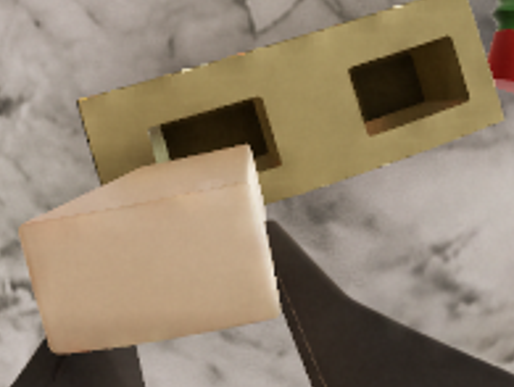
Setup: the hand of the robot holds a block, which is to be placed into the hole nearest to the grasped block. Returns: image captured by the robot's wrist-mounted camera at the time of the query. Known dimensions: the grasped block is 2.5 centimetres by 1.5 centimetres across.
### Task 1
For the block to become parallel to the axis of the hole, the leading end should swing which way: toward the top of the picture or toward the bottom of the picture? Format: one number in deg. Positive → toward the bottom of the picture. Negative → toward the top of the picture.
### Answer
-1.1

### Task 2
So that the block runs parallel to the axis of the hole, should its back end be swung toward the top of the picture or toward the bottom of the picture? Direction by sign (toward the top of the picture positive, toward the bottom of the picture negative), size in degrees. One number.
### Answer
-1.1

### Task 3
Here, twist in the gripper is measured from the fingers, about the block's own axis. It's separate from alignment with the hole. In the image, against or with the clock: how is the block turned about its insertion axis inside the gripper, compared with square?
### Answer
with the clock

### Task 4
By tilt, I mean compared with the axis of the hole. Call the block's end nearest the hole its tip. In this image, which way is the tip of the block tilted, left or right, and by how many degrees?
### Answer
Right, 3.4 degrees

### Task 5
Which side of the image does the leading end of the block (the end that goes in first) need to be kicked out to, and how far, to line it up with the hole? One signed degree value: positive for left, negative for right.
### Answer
3.4°

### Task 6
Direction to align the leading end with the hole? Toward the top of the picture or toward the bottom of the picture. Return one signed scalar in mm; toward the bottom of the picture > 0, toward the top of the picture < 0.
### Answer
-9.0
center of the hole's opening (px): (214, 147)
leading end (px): (201, 189)
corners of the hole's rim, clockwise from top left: (146, 128), (261, 94), (282, 165), (167, 199)
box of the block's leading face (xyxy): [137, 143, 265, 232]

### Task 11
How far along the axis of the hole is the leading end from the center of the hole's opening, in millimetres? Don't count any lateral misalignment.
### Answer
Hard to tell when looking along the axis: about 0 to 13 mm. A side view would help.
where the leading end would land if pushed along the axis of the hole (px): (201, 187)
